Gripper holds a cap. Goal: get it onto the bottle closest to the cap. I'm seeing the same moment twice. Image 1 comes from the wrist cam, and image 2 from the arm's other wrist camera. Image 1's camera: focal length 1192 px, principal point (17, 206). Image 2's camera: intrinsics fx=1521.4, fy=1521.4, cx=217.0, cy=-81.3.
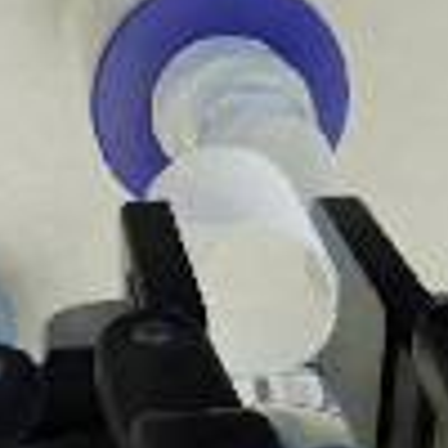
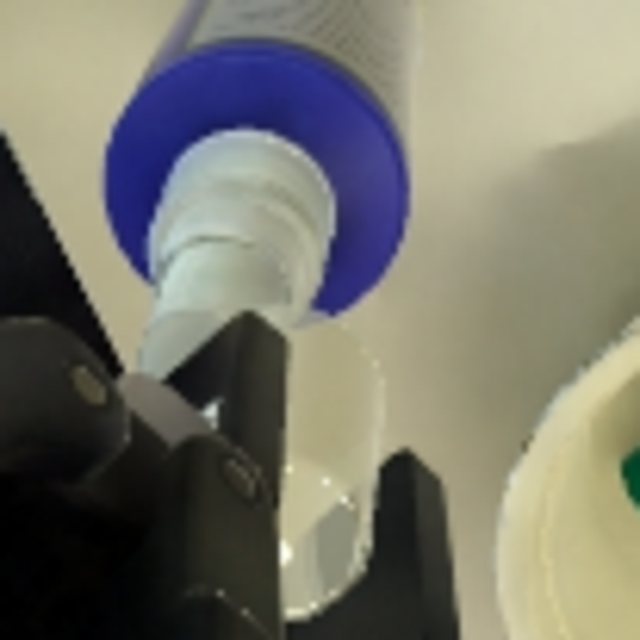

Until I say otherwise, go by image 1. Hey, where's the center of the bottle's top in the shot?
(278, 169)

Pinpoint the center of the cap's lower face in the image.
(218, 221)

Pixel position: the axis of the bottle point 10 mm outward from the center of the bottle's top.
(292, 186)

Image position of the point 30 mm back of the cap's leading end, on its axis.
(257, 302)

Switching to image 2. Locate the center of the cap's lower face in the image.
(289, 391)

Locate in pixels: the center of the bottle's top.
(201, 368)

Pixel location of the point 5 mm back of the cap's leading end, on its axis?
(287, 412)

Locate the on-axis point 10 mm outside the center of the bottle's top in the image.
(188, 411)

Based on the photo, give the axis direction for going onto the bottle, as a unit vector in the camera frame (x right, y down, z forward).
[0.15, -0.27, 0.95]

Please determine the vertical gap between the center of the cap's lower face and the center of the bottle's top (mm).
2.0 mm

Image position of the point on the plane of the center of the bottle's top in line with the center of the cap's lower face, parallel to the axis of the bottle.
(291, 383)

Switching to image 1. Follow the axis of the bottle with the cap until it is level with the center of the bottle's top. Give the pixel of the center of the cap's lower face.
(216, 217)

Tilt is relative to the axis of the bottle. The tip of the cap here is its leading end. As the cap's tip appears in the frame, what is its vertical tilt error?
Tip tilted up

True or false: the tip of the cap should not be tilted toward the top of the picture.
True

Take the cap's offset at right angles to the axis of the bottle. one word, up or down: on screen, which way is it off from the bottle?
down

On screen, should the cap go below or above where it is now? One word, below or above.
above

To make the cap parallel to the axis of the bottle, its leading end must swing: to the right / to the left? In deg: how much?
right, 0.7°
